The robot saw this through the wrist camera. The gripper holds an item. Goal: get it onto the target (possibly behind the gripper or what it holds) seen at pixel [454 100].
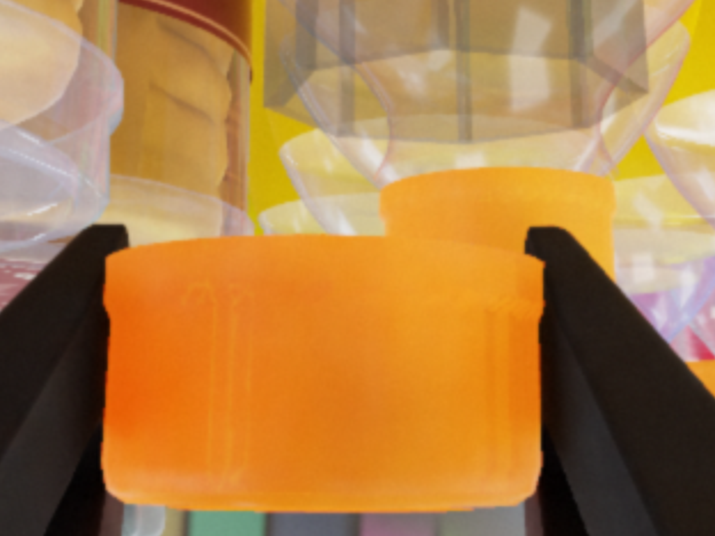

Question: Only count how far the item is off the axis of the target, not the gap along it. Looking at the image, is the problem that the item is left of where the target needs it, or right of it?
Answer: It's left of it.
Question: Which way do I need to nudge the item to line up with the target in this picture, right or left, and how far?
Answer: Right, 9.0 mm
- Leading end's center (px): [326, 267]
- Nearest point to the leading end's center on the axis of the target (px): [457, 242]
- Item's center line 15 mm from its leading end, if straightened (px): [325, 486]
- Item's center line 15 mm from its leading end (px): [322, 486]
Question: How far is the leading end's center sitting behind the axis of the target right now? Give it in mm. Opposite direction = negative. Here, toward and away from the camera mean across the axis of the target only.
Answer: 10.2
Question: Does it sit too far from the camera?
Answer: Yes.
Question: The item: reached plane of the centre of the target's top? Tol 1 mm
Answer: No
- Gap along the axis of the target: 9.7 mm
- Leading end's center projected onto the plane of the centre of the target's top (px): [327, 137]
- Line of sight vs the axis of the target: 74.8 degrees
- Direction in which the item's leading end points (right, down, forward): [0.01, -0.95, 0.31]
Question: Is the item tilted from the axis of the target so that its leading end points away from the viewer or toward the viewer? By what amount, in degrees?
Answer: Toward, 1.4 degrees
